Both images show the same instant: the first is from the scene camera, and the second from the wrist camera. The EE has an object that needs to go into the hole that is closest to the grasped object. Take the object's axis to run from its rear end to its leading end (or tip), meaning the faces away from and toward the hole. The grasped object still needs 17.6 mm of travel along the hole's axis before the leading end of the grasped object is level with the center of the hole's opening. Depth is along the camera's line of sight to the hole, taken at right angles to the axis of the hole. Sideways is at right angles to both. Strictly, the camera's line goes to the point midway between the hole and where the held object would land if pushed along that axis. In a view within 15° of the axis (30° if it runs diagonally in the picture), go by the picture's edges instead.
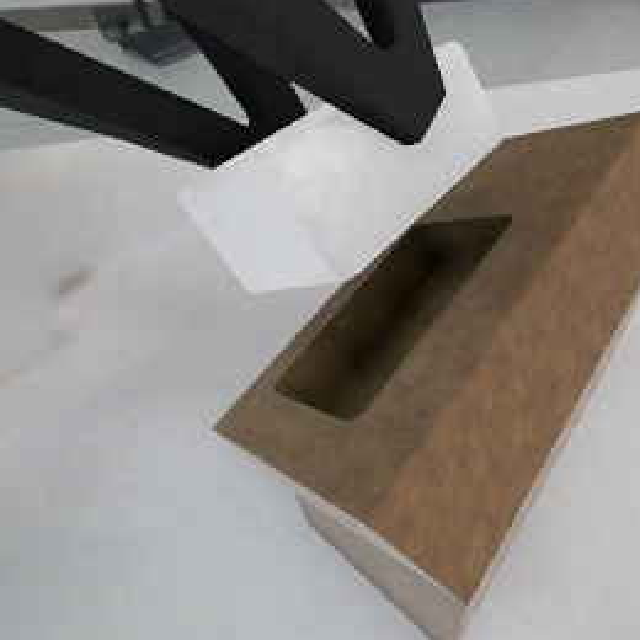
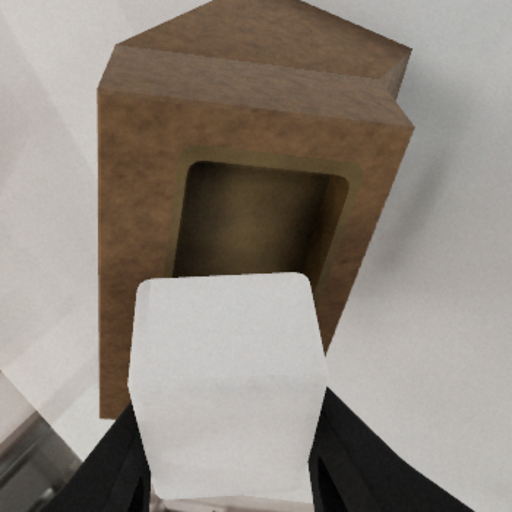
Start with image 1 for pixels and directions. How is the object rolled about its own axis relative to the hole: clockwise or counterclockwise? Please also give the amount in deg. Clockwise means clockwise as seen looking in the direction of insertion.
10 deg counterclockwise
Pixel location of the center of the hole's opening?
(394, 301)
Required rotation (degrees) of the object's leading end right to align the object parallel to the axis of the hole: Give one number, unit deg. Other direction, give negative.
+7
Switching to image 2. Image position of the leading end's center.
(223, 350)
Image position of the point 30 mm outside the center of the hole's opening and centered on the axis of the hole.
(257, 369)
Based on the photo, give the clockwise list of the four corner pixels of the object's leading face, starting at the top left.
(129, 275), (309, 267), (289, 402), (161, 408)
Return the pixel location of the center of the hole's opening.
(246, 270)
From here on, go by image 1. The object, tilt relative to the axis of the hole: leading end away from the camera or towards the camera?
Towards
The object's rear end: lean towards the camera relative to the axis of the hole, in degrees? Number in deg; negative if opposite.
-5
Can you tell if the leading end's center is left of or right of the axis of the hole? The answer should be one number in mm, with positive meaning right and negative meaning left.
+10.5
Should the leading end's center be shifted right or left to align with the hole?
Left
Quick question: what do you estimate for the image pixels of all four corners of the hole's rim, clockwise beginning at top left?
(417, 221), (517, 214), (357, 426), (268, 390)
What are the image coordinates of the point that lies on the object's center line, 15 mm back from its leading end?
(347, 146)
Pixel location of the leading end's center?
(386, 212)
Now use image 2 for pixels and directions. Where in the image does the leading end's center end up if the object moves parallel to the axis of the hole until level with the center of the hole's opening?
(220, 296)
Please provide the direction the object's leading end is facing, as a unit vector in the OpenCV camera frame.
[-0.04, -0.72, 0.69]
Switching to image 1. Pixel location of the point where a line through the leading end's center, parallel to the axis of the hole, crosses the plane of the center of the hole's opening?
(432, 272)
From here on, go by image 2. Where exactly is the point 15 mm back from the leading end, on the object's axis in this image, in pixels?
(225, 413)
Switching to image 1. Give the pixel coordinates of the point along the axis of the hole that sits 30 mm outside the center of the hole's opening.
(305, 195)
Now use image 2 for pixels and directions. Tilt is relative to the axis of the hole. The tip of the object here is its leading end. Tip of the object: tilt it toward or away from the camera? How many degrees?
Away, 8°
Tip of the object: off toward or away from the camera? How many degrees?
Toward, 8°
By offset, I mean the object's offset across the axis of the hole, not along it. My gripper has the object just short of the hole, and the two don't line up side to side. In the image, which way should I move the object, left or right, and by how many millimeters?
Right, 6.9 mm
